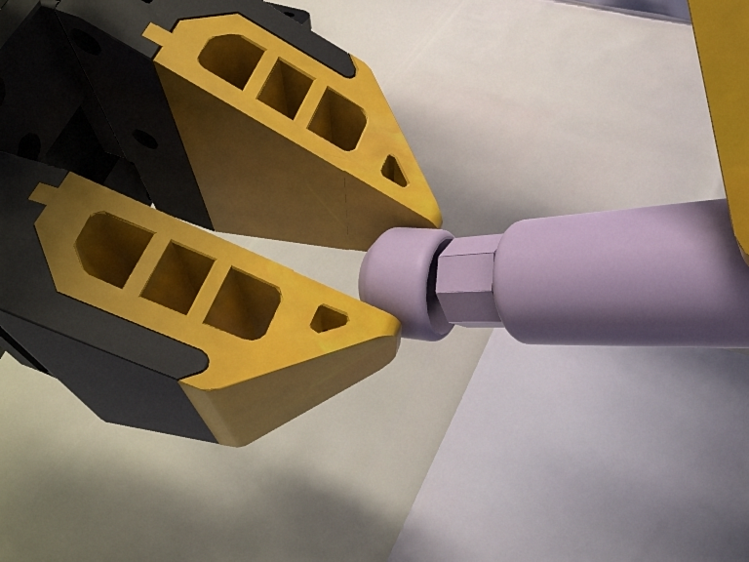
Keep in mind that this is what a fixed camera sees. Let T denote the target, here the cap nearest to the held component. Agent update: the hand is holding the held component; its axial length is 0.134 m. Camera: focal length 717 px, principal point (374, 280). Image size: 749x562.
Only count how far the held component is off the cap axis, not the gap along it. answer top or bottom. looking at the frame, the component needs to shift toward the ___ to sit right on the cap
bottom
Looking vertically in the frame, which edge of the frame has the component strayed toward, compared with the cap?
The top edge
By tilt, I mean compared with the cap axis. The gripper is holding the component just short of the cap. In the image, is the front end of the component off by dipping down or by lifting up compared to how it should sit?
down
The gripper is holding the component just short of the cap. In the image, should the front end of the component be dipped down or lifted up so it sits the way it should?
up
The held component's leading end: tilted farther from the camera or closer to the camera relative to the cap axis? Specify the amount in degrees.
farther, 11 deg
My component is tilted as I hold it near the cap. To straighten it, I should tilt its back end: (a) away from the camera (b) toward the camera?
a
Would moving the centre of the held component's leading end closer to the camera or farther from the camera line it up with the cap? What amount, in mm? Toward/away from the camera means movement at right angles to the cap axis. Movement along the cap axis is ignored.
farther, 2 mm
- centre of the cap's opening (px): (446, 286)
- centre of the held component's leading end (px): (460, 283)
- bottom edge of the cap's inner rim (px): (441, 334)
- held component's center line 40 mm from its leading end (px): (686, 272)
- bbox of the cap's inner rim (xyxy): [425, 238, 464, 334]
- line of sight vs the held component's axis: 57 deg
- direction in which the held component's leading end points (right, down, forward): [-0.77, 0.04, 0.64]
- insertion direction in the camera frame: [-0.87, -0.08, 0.48]
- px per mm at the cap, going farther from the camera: 2.1
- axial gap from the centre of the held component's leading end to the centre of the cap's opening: 4 mm
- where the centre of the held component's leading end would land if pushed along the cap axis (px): (442, 281)
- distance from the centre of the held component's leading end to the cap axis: 2 mm
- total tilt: 13 deg
